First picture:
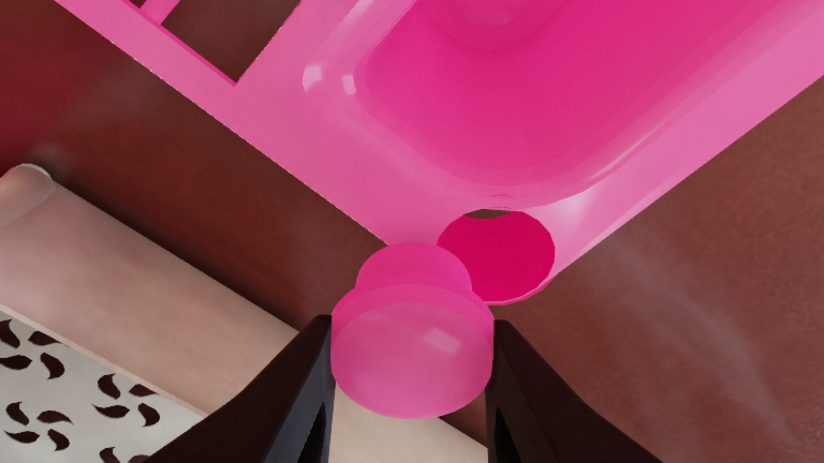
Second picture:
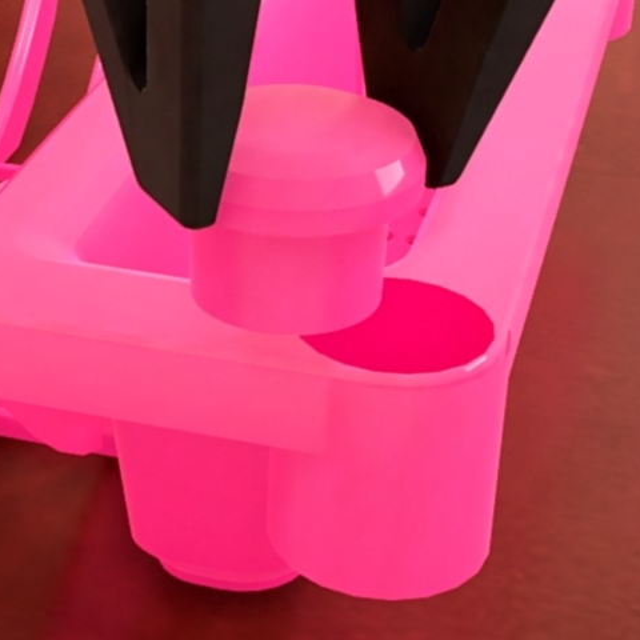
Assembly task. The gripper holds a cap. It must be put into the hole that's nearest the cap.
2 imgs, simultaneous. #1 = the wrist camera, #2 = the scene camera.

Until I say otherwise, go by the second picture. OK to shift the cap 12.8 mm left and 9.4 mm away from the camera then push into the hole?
Not yet. That move goes the wrong way. Shift the cap 12.8 mm right and 9.4 mm away from the camera. Then guide it straight in.

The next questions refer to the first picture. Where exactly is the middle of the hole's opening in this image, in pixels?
(494, 256)

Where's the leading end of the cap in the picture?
(413, 288)

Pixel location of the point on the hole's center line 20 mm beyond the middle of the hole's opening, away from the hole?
(502, 324)

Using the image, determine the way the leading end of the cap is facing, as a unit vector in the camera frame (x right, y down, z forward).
[0.02, -0.56, 0.83]

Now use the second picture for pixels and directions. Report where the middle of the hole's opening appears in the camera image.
(392, 324)

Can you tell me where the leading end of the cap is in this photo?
(285, 289)

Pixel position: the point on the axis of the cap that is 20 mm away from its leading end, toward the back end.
(292, 130)

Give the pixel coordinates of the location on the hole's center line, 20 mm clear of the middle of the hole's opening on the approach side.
(403, 175)

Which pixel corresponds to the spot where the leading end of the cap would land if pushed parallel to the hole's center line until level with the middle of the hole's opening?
(282, 356)

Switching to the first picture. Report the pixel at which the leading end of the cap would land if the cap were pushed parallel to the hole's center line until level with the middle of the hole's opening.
(414, 260)
